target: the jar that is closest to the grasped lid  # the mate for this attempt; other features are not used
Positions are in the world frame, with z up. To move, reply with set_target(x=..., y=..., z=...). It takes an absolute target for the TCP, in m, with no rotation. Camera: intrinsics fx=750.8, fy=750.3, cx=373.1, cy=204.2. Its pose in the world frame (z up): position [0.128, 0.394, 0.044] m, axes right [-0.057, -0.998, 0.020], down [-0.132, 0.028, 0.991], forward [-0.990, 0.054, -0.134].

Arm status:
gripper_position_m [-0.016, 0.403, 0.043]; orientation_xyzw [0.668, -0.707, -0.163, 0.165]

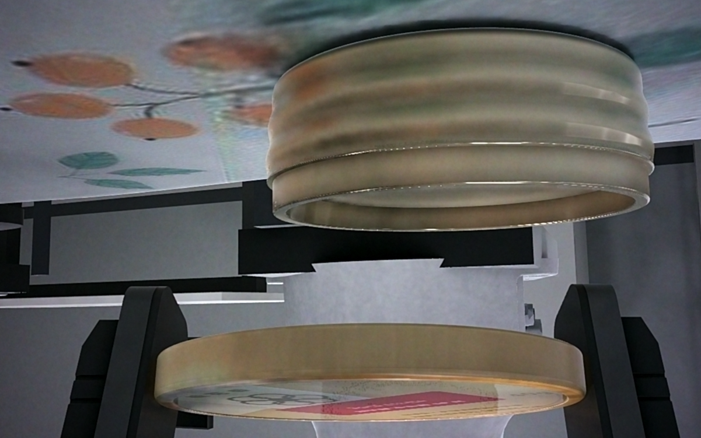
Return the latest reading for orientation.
[0.668, -0.707, -0.163, 0.165]
